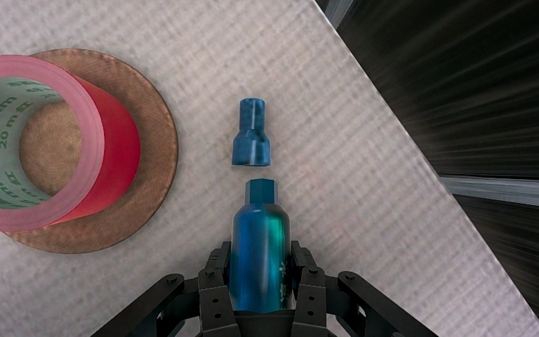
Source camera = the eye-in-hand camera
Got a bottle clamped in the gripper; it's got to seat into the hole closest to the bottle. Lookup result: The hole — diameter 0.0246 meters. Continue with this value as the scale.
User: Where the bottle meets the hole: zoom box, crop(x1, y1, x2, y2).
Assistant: crop(170, 130, 350, 310)
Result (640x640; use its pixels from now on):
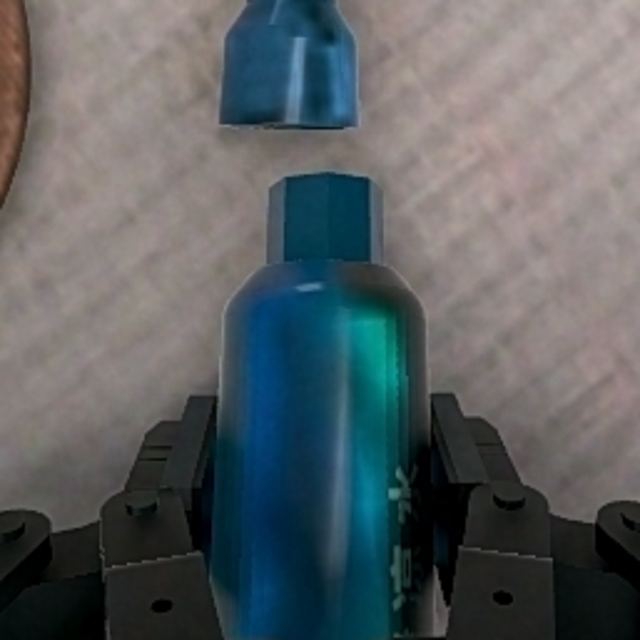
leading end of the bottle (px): (325, 189)
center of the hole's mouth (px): (289, 127)
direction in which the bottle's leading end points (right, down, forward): [0.00, -0.94, 0.34]
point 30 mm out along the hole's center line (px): (286, 273)
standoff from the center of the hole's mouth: 0.013 m
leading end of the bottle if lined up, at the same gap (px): (288, 188)
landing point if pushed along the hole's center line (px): (326, 128)
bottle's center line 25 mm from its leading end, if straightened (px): (323, 310)
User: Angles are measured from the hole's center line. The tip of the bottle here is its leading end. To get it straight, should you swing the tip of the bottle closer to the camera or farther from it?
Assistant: closer
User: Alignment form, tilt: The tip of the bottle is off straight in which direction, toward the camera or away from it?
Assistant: The tip is off straight by 19.7° away from the camera.
